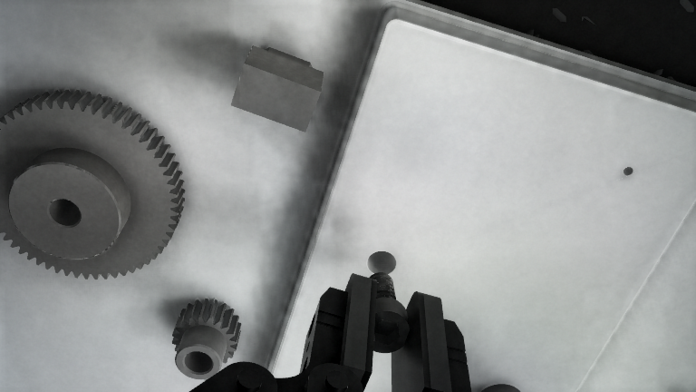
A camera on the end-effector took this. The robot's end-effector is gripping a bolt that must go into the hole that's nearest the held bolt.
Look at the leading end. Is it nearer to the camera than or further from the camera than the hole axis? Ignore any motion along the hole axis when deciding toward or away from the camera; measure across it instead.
nearer
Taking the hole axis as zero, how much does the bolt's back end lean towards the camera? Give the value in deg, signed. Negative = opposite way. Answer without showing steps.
9
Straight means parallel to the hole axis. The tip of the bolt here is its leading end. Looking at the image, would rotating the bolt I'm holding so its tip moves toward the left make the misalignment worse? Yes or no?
Yes
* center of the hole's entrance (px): x=381, y=263
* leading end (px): x=379, y=284
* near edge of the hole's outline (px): x=381, y=251
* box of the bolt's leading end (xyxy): [365, 271, 393, 296]
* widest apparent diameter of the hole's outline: 28 px
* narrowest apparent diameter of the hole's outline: 23 px
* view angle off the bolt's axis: 27 deg
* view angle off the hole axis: 34 deg
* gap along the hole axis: 14 mm
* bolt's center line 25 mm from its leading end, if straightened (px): x=380, y=339
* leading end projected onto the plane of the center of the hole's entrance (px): x=379, y=259
